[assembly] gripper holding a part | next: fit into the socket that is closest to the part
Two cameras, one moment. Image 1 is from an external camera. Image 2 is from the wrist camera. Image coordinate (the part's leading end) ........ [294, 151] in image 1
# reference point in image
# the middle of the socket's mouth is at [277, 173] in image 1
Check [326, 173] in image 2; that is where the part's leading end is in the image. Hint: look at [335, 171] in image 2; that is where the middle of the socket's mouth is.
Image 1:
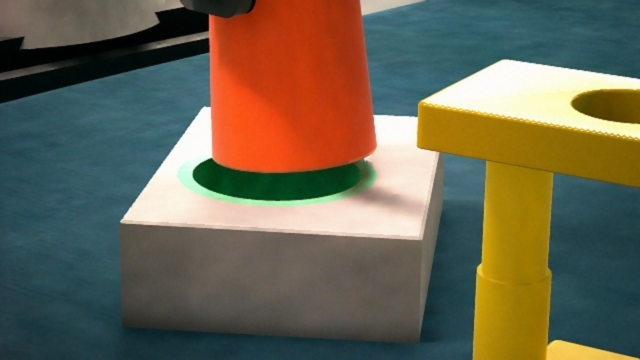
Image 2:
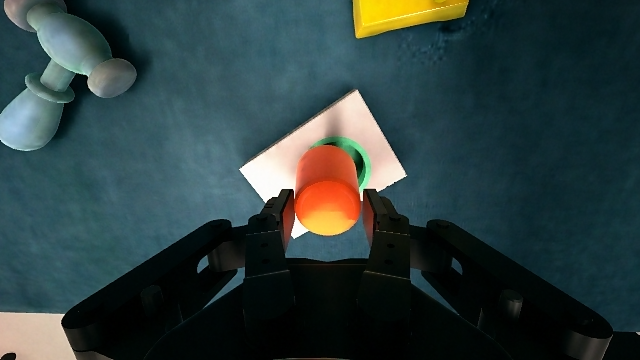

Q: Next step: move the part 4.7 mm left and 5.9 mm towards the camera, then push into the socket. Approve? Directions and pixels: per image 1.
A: No. Swing the part's back end 4 degrees right and 3 degrees towards the camera, pivoting on its leading end. Then make that move, and guide it straight in.

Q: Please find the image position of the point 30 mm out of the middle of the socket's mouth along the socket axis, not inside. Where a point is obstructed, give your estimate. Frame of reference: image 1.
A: [277, 66]

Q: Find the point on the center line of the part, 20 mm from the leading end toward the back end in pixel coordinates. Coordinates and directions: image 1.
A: [289, 80]

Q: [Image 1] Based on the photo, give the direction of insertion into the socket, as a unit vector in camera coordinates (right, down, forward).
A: [-0.01, 0.95, 0.31]

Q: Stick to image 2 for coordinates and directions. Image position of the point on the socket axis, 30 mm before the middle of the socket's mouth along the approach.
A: [336, 185]

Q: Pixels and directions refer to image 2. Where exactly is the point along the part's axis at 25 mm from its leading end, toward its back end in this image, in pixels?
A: [325, 188]

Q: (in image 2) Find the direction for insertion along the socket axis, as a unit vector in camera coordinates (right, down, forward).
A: [0.04, -0.35, 0.94]

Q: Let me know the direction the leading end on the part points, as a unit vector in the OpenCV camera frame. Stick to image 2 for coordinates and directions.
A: [0.03, -0.43, 0.90]

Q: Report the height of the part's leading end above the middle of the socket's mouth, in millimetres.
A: 4.6

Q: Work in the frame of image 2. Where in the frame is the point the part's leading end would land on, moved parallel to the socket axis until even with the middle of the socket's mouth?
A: [326, 171]

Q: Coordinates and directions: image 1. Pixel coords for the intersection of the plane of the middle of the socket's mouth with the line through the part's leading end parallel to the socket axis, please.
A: [294, 167]
